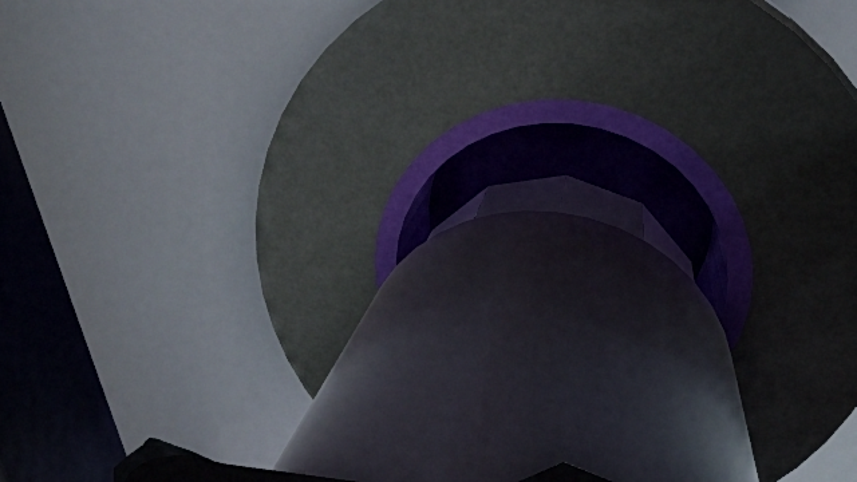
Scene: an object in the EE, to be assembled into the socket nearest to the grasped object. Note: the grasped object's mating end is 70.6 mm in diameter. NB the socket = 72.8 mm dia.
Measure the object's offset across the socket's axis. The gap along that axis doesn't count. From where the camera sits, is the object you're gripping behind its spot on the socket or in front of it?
Behind

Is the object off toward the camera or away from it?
away

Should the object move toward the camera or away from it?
toward
